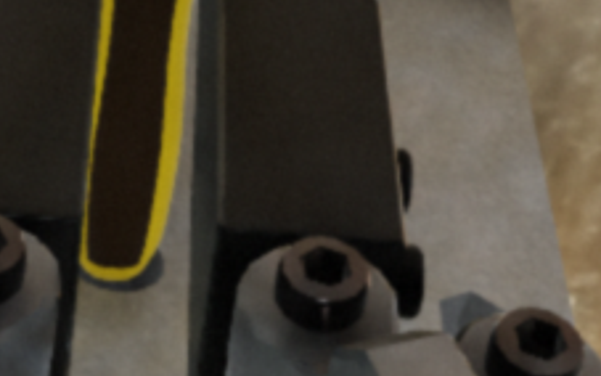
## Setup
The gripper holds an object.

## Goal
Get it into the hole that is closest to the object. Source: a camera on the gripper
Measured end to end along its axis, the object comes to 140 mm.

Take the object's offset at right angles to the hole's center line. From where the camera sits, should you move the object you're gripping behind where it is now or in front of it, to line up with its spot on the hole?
Behind

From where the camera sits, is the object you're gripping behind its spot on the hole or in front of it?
In front

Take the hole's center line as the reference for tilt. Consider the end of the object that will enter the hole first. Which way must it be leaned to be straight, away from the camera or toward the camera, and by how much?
Toward the camera, 9°

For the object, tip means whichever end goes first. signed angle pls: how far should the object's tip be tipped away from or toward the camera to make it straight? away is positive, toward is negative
-9°

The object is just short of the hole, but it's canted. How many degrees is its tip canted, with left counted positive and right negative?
-6°

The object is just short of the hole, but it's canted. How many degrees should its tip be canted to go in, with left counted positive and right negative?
+6°
